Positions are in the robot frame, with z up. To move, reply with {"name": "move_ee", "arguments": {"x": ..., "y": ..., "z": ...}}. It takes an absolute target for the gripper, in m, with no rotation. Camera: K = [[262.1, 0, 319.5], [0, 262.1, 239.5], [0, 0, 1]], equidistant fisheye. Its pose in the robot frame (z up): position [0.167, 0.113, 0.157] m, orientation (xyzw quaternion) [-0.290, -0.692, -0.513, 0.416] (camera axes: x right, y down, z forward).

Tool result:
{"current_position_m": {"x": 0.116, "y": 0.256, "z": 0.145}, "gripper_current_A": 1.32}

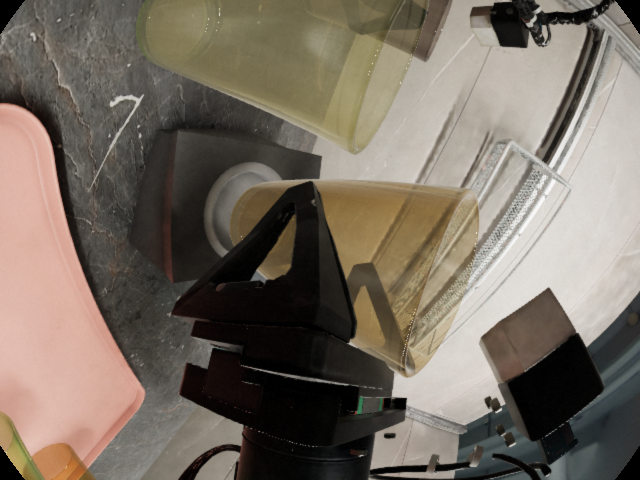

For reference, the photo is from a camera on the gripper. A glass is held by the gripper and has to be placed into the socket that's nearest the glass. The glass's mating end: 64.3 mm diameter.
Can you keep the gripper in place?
{"name": "move_ee", "arguments": {"x": 0.116, "y": 0.256, "z": 0.145}}
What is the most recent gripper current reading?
1.32 A
